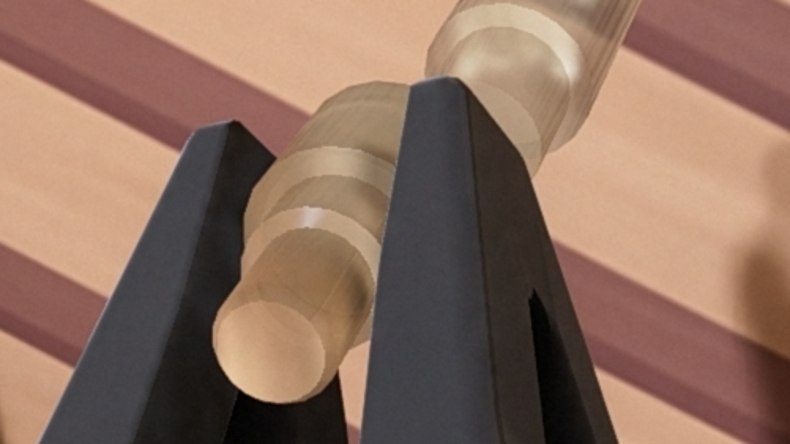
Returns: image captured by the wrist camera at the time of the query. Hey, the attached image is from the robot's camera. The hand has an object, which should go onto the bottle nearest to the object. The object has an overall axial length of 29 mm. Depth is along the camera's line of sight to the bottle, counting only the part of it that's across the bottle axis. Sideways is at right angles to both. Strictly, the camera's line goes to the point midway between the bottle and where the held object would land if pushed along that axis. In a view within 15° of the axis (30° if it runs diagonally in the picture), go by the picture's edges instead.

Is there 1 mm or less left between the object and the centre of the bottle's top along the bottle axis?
No
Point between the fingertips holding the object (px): (359, 132)
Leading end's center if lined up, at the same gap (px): (451, 182)
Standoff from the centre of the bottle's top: 6.4 mm
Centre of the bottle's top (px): (474, 143)
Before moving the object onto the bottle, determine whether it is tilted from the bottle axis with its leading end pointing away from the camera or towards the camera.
Away
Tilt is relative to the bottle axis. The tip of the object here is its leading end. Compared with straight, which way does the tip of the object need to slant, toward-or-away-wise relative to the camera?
Toward the camera
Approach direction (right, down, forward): [0.26, -0.42, 0.87]
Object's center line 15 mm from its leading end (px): (333, 255)
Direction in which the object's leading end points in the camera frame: [0.21, -0.33, 0.92]
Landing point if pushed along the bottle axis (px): (414, 131)
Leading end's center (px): (389, 170)
